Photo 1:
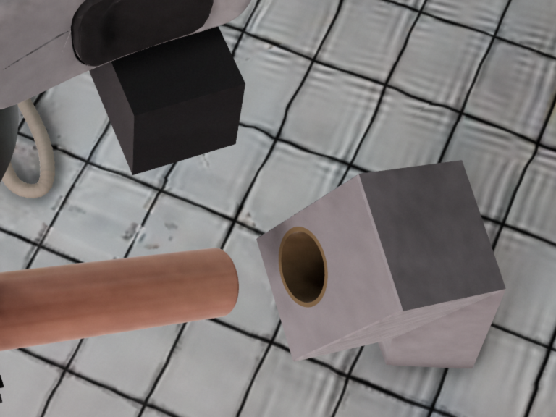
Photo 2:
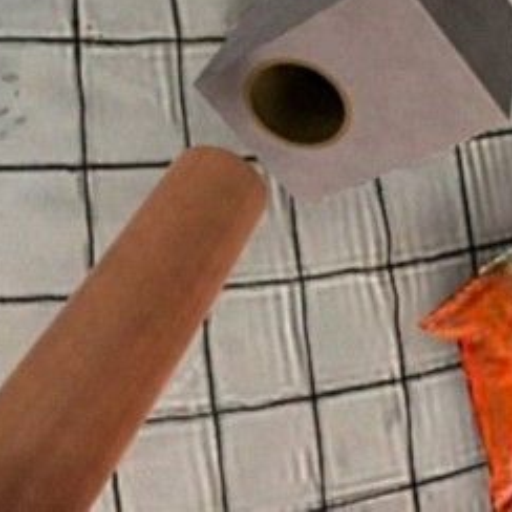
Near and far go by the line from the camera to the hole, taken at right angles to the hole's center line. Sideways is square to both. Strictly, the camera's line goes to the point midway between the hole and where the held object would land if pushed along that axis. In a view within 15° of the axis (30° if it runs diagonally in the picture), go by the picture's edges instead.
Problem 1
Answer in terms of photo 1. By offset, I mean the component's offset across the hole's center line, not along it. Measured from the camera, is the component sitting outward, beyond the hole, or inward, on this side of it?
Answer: Outward
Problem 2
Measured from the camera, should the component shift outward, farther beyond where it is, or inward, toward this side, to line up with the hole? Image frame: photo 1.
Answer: Inward
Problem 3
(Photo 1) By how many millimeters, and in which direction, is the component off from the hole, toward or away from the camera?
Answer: 11 mm away from the camera
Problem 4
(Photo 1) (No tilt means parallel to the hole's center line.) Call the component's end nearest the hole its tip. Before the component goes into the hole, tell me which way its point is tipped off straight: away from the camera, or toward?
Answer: Away
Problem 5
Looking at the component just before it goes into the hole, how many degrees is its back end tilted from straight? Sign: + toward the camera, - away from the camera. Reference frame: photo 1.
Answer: +2°
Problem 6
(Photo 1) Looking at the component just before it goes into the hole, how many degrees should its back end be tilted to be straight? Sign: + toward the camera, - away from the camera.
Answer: -2°
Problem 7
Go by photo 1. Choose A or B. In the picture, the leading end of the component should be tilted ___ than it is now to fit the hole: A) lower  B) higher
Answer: B
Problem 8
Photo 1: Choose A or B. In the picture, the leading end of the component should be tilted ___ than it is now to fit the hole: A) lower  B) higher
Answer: B
